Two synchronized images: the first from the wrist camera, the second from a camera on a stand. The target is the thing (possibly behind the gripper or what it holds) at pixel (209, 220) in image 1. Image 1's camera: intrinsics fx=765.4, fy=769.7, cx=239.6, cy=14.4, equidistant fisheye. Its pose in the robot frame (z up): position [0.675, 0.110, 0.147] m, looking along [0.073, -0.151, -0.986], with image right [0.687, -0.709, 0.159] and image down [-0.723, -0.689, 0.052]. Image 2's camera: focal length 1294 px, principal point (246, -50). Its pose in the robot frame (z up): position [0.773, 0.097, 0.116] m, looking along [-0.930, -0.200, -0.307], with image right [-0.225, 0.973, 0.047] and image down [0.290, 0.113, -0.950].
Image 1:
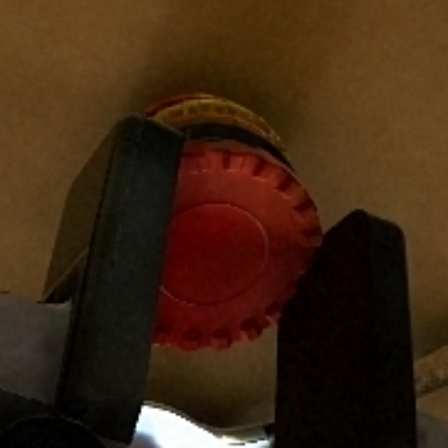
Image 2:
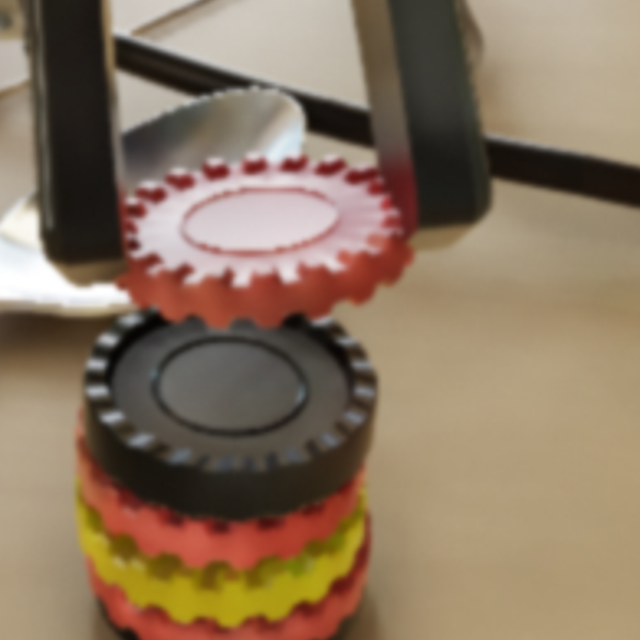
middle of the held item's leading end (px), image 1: (205, 242)
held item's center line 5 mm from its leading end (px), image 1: (211, 259)
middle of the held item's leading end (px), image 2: (262, 254)
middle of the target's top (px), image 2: (231, 370)
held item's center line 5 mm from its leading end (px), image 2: (259, 209)
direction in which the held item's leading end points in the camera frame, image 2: [0.08, 0.98, 0.20]
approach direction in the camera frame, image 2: [-0.05, 0.95, 0.31]
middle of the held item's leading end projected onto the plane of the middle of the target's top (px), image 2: (256, 371)
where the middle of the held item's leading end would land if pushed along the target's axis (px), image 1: (195, 212)
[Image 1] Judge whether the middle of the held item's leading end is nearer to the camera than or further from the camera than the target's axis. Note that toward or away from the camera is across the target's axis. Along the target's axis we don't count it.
nearer
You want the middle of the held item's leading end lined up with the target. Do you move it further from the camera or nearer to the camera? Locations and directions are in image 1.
further
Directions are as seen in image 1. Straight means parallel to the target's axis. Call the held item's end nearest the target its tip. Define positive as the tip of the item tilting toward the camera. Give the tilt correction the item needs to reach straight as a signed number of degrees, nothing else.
-10
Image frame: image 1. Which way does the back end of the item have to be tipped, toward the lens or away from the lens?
Toward the lens
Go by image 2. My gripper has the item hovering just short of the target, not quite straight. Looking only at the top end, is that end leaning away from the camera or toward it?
Away from the camera.
